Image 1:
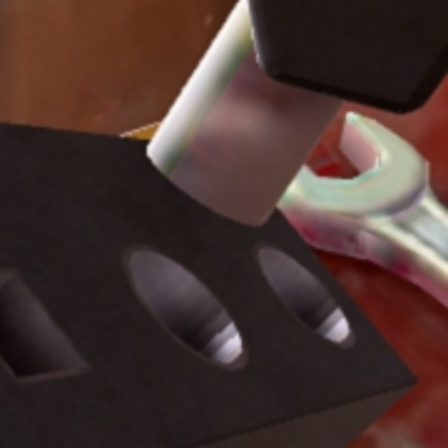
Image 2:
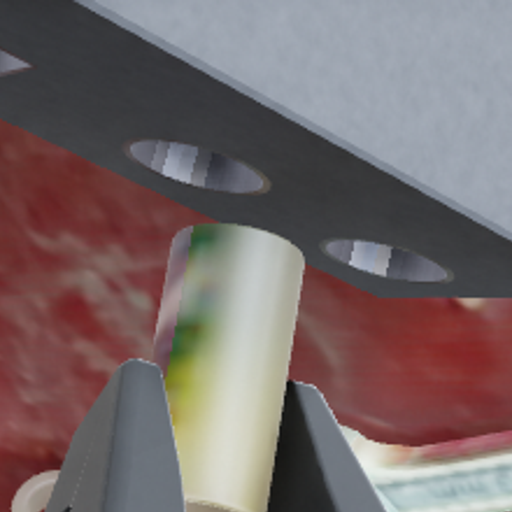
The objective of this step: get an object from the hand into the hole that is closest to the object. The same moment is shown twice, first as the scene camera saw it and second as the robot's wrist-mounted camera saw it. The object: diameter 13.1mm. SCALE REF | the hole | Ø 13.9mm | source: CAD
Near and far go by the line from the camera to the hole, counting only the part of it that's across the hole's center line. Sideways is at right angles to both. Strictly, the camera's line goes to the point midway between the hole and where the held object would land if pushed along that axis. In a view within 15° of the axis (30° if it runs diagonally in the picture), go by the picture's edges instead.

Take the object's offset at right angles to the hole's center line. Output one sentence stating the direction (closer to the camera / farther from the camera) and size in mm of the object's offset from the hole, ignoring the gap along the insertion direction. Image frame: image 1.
The object is 4.4 mm farther from the camera.
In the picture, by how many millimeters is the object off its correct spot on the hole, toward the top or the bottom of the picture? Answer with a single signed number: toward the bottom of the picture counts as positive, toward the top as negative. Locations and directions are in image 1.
-6.8 mm
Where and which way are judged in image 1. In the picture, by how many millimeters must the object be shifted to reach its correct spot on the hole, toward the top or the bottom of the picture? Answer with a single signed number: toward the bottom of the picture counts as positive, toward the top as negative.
+6.8 mm
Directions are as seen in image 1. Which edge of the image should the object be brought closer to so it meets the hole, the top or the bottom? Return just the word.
bottom
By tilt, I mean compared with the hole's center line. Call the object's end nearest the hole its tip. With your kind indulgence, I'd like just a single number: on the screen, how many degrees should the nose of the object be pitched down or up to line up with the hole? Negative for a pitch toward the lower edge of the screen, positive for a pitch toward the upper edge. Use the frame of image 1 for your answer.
+11°
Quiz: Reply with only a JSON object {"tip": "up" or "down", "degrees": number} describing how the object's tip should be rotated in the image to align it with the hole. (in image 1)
{"tip": "up", "degrees": 11}
